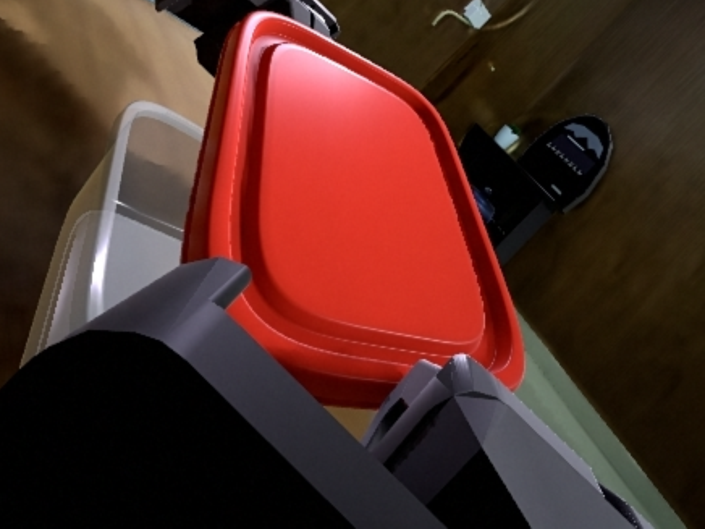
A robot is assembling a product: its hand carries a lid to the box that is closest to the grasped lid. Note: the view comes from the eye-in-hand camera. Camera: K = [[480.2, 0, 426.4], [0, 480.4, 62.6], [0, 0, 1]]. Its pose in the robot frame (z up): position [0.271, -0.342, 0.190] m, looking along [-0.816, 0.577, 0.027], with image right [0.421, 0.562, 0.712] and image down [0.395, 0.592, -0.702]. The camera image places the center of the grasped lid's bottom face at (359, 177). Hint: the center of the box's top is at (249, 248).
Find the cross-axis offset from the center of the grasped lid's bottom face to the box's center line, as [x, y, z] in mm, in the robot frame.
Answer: [-10.3, -5.0, 0.0]
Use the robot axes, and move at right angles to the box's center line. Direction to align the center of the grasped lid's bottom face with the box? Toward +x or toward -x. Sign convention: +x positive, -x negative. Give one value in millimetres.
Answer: -10.3
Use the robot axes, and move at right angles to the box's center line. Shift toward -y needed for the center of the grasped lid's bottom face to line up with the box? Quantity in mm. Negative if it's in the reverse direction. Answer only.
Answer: 5.0
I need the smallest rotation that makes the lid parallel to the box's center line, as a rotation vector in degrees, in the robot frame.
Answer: [-13, -16, 0]
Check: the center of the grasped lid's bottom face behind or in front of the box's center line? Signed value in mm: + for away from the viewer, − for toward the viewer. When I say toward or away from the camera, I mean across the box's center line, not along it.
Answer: -5.1
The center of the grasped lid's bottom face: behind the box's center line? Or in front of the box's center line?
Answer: in front
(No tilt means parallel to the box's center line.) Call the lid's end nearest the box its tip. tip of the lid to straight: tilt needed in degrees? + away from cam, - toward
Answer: -20.4°
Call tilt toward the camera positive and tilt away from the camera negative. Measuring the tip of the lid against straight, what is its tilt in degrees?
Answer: -20.4°
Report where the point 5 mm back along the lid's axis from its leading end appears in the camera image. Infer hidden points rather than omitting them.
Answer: (367, 169)
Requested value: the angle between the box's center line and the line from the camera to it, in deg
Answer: 63.5
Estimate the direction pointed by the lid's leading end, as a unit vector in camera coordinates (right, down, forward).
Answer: [-0.65, 0.68, 0.32]
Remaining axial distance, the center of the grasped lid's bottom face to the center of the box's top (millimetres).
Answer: 50.8 mm
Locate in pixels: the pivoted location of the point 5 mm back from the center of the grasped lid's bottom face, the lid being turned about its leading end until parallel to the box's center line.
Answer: (368, 168)
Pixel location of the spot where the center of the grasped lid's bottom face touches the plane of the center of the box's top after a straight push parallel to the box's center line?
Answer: (263, 272)
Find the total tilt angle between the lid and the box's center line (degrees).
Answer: 20.4
